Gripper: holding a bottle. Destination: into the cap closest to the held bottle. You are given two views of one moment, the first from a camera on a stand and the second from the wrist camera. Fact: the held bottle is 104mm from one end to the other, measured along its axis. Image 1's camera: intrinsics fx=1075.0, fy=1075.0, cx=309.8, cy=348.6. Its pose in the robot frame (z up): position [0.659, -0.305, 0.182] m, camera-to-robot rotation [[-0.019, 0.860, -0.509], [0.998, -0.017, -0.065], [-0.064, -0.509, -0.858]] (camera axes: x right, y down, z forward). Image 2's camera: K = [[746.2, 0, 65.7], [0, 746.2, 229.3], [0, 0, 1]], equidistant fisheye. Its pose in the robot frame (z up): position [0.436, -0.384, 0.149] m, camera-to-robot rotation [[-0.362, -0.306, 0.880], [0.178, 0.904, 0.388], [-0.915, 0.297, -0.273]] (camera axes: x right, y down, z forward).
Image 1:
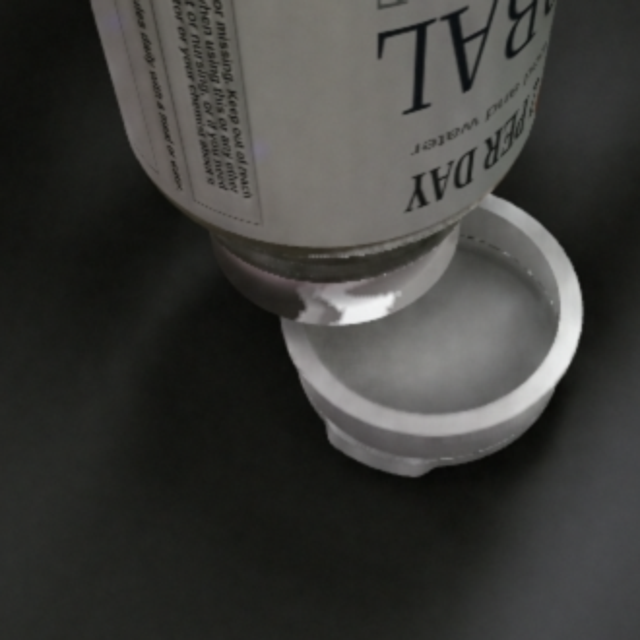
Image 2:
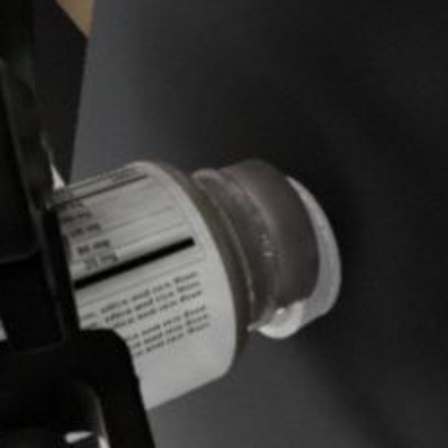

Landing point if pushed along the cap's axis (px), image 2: (279, 229)
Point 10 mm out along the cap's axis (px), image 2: (220, 274)
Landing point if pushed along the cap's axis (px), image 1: (335, 230)

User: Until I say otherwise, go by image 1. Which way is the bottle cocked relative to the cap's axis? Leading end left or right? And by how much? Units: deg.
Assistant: Left, 1°
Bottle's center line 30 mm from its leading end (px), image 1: (326, 61)
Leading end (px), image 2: (270, 232)

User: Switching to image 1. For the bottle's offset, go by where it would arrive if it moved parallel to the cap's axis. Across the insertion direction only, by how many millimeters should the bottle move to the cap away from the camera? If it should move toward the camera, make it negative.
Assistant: -12.1 mm

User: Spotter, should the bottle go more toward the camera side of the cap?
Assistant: Yes
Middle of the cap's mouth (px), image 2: (253, 261)
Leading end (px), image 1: (334, 220)
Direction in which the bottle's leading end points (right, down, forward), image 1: [0.05, 0.52, 0.85]
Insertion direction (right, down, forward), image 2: [0.91, -0.30, 0.27]
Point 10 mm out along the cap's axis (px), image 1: (431, 257)
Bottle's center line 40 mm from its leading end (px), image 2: (117, 292)
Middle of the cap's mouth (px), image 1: (429, 299)
